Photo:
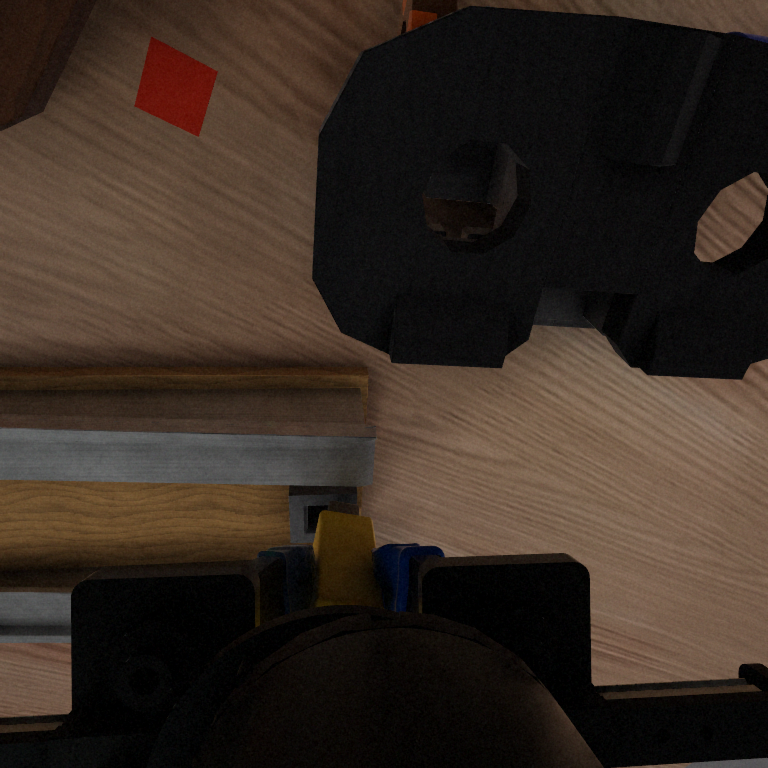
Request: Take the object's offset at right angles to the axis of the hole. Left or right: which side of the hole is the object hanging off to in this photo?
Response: right
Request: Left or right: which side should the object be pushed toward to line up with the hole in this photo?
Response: left
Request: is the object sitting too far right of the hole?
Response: yes
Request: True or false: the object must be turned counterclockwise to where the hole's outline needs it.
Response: True
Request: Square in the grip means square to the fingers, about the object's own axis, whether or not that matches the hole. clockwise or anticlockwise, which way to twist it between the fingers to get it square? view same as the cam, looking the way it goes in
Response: anticlockwise
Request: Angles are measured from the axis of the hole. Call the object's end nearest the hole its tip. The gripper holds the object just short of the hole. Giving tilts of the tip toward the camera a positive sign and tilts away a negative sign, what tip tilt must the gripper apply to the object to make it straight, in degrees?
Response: +18°
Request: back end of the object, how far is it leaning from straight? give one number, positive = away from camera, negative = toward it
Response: -18°
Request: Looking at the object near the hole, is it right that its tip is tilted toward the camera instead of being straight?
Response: No
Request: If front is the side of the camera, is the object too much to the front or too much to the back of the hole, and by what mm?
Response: Too much to the front, 7 mm.
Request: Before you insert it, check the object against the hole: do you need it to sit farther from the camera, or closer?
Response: Farther
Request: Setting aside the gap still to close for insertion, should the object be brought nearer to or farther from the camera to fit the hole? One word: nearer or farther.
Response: farther
